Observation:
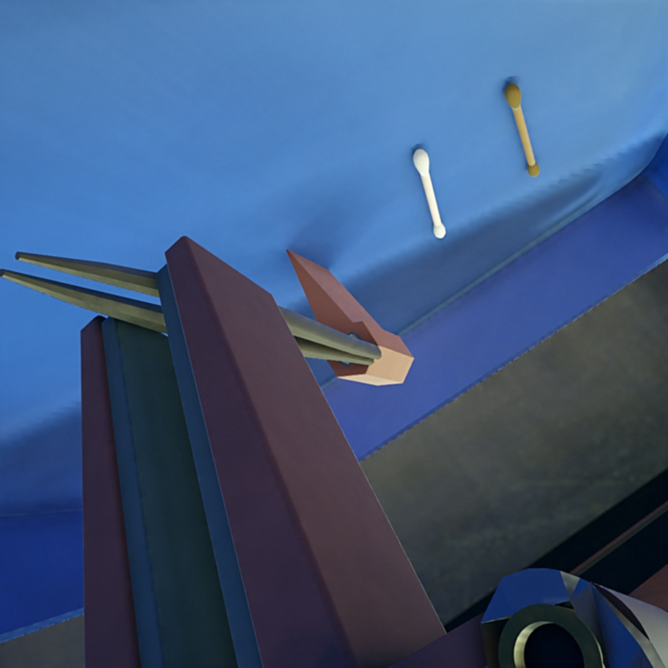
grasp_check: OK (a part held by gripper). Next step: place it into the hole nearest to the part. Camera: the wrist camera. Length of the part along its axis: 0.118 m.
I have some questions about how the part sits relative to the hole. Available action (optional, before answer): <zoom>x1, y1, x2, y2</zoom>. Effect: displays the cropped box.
<zoom>320, 300, 440, 420</zoom>
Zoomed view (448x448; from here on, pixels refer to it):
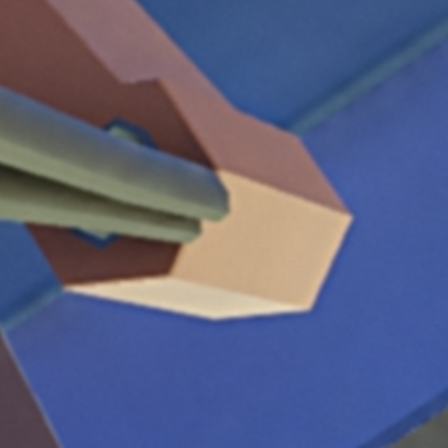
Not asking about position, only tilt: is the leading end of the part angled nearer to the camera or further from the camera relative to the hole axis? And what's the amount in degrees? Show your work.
If it were straight, the part would be seen about 22° from end-on
It's seen about 22° from end-on
Its rear end leans 22 - 22 = 0°
So: 0 degrees
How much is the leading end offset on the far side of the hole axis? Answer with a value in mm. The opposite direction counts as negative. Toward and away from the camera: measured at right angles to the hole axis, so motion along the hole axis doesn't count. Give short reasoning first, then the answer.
Leading end at [193, 204], hole at [109, 182]
Gap along the axis ≈ 1.6 mm
Pushed straight in, it lands at [201, 206]
Its miss has a component of 94.6 px nearer to the camera
Scale that way ≈ 11.51 px/mm
Offset = 94.6 / 11.51 = 8.2 mm
So: -8.2
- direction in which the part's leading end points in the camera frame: [0.42, 0.12, 0.90]
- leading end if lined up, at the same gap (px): [101, 180]
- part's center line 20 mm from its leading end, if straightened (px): [90, 171]
